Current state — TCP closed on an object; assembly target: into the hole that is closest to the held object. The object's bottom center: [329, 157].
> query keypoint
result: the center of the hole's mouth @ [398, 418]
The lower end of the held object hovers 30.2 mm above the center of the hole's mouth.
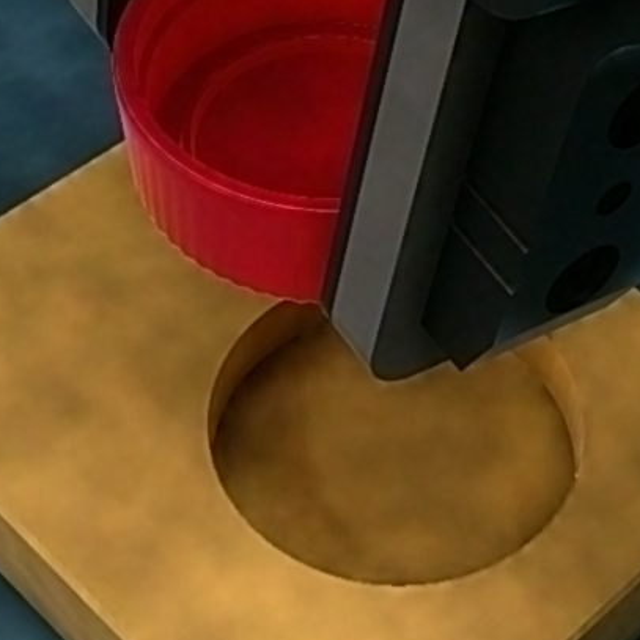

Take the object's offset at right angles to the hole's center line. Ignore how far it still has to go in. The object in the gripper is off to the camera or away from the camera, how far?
Away from the camera, 6 mm.
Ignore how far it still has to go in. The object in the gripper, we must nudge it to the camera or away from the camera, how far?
To the camera, 6 mm.
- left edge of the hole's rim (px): [207, 411]
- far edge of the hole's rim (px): [401, 270]
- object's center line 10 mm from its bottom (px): [330, 70]
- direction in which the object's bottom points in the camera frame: [-0.10, 0.58, 0.81]
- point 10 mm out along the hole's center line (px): [402, 357]
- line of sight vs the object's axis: 42 degrees
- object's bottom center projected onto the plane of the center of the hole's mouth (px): [328, 367]
